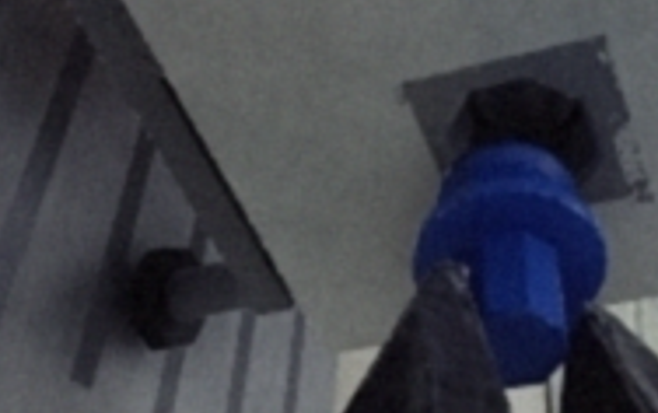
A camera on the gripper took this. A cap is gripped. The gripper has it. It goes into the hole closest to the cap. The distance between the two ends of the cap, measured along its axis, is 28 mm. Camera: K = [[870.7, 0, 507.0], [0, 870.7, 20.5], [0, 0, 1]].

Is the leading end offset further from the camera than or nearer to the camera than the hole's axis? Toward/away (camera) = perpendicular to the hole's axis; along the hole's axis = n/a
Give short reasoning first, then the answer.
Leading end at (505, 189), hole at (519, 144)
Gap along the axis ≈ 2.5 mm
Pushed straight in, it lands at (506, 178)
Its miss has a component of 34.3 px further from the camera
Scale that way ≈ 5.96 px/mm
Offset = 34.3 / 5.96 = 5.8 mm
Answer: Further

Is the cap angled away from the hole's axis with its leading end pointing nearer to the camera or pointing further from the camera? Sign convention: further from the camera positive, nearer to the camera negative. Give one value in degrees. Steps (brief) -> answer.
Leading end at (505, 189)
20 mm back along its center line: (511, 297)
If it were straight, that would be at (495, 304)
The difference has a component of 8.1 px nearer to the camera
At about 6.41 px/mm, that's 8.1 / 6.41 = 1.3 mm
Its back end leans asin(1.3 / 20) = 4° that way, so its leading end points further from the camera
Answer: 4

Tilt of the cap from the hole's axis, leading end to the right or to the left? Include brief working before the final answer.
Leading end at (505, 189)
20 mm back along its center line: (511, 297)
If it were straight, that would be at (495, 304)
The difference has a component of 16.1 px to the right
At about 8.87 px/mm, that's 16.1 / 8.87 = 1.8 mm
Its back end leans asin(1.8 / 20) = 5° that way, so its leading end points to the left
Answer: Left

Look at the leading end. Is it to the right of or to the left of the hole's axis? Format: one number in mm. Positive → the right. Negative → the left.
-1.3

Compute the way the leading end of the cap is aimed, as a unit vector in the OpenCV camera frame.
[-0.04, -0.43, 0.90]

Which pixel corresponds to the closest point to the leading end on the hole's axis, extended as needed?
(518, 156)

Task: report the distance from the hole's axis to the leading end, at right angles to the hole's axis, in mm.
5.9 mm
